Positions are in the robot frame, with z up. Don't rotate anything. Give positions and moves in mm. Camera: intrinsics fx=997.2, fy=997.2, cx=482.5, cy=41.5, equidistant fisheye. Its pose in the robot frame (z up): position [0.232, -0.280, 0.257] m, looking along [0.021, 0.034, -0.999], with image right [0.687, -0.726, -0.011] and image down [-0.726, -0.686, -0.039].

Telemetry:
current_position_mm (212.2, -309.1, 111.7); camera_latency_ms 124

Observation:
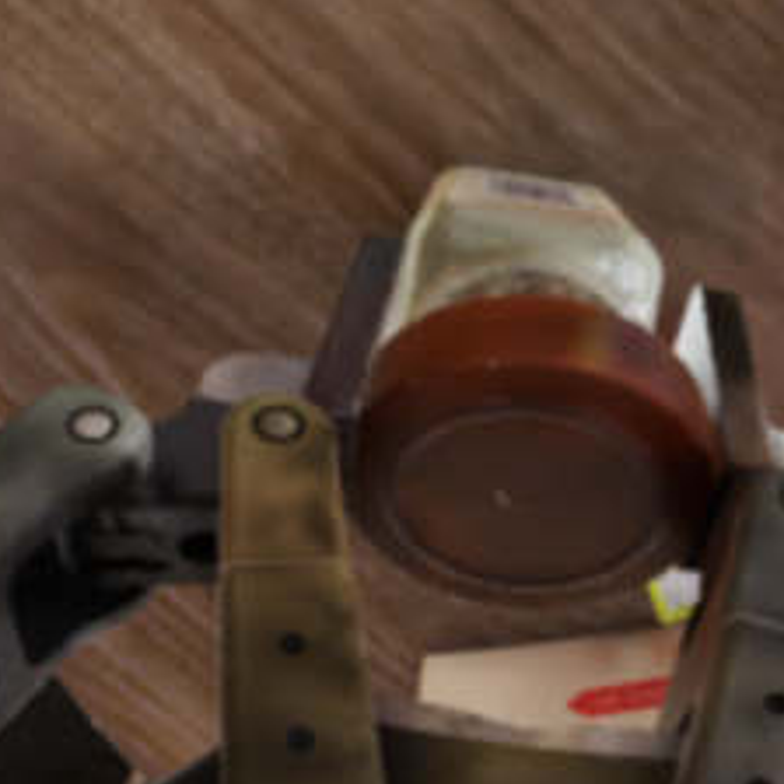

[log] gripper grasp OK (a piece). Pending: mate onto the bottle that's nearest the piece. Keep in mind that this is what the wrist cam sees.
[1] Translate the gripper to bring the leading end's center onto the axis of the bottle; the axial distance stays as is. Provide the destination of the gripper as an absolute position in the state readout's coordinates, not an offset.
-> (212.4, -308.6, 111.7)

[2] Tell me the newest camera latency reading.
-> 124 ms
